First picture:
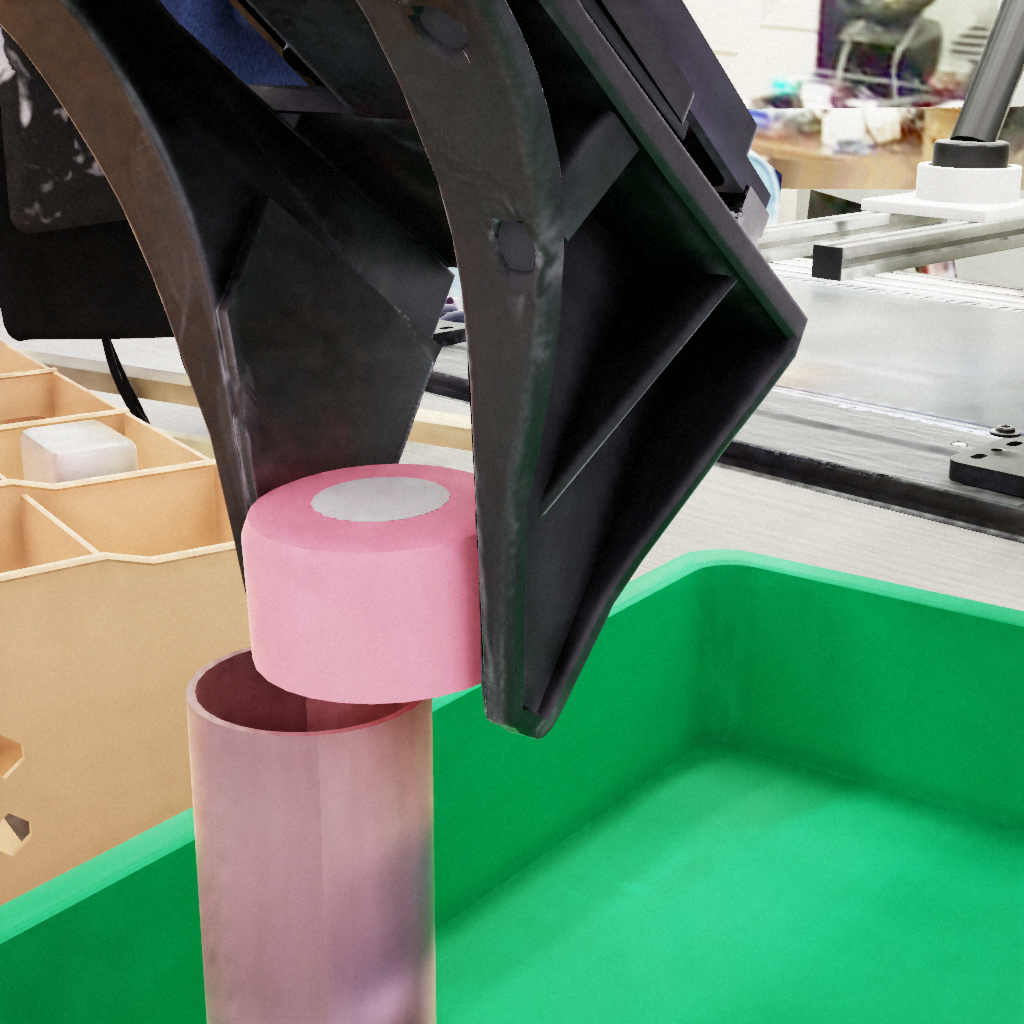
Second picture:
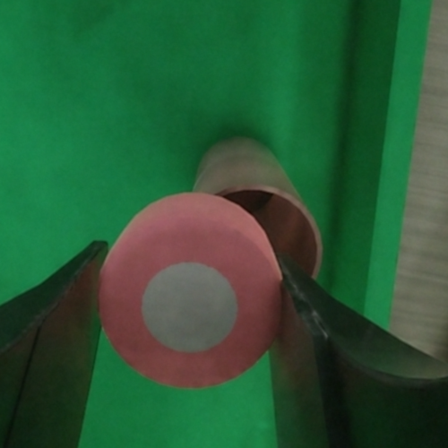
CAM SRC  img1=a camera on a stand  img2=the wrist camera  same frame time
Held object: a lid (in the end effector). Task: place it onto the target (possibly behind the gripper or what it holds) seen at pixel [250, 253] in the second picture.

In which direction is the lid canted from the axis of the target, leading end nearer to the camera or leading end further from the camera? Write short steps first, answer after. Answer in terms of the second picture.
If it were straight, the lid would be seen about 22° from end-on
It's seen about 19° from end-on
Its rear end leans 22 - 19 = 3° nearer to the camera, so its leading end points further from the camera
Final answer: Further
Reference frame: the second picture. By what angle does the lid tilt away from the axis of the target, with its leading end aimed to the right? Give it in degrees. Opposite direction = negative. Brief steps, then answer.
Leading end at (193, 272)
20 mm back along its center line: (190, 299)
If it were straight, that would be at (189, 303)
The difference has a component of 1.0 px to the right
At about 4.21 px/mm, that's 1.0 / 4.21 = 0.2 mm
Its rear end leans asin(0.2 / 20) = 1° that way, so its leading end points to the left
Final answer: -1
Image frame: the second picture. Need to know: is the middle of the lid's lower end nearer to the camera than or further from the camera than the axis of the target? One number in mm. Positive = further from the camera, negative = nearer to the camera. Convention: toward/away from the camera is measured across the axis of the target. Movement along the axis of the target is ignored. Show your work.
The second picture: leading end at (193, 272), target at (250, 253)
The first picture: leading end at (389, 643), target at (310, 683)
Let g be the gap along the axis, d the offset away from the second picture's camera, and s the offset to the right in the second picture
s ≈ -16.0 mm
In the second picture it looks 2.6 mm out along the axis: 0.34 g + 0.93 d + 0.14 s = 2.6
In the first picture it looks 5.8 mm out along the axis: 0.92 g + 0.3 d + 0.26 s = 5.8
Solving: g = 10.4 mm, d = 1.4 mm
Final answer: 1.4
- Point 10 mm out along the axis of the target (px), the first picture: (307, 628)
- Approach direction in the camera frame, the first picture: [0.00, 0.95, 0.30]
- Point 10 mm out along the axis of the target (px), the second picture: (252, 266)
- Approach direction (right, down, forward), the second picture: [0.04, -0.25, 0.97]
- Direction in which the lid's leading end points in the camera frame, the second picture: [0.03, -0.21, 0.98]
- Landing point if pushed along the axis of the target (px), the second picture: (195, 259)
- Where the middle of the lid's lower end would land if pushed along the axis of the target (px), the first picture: (391, 701)
